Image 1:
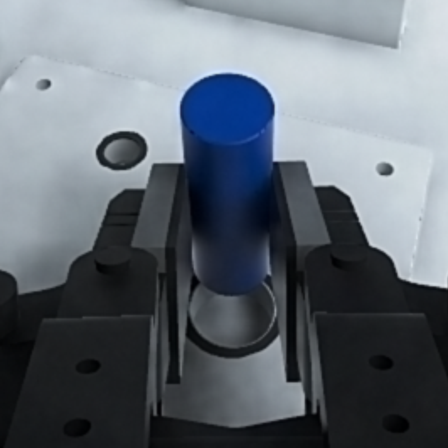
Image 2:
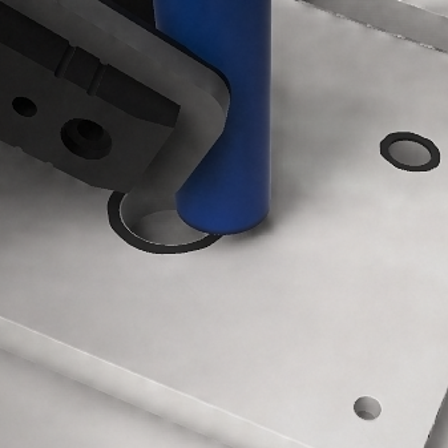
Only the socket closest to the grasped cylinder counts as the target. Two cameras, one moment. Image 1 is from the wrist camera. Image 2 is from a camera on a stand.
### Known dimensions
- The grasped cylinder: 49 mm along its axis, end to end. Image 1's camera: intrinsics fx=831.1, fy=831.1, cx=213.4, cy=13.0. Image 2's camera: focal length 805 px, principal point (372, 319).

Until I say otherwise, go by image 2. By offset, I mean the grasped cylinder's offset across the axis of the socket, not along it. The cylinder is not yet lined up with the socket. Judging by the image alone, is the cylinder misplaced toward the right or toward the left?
Toward the right

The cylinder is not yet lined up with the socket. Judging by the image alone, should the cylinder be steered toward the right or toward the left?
Toward the left

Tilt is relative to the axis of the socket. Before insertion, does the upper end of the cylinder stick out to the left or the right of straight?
left

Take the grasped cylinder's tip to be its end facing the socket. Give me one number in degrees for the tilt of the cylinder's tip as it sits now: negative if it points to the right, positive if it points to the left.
-3.2°

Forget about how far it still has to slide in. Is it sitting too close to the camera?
Yes

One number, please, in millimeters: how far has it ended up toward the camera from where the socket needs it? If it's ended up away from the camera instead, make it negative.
+1.5 mm

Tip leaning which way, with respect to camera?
Toward the camera.

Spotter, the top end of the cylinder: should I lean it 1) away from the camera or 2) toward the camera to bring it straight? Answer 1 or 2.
2
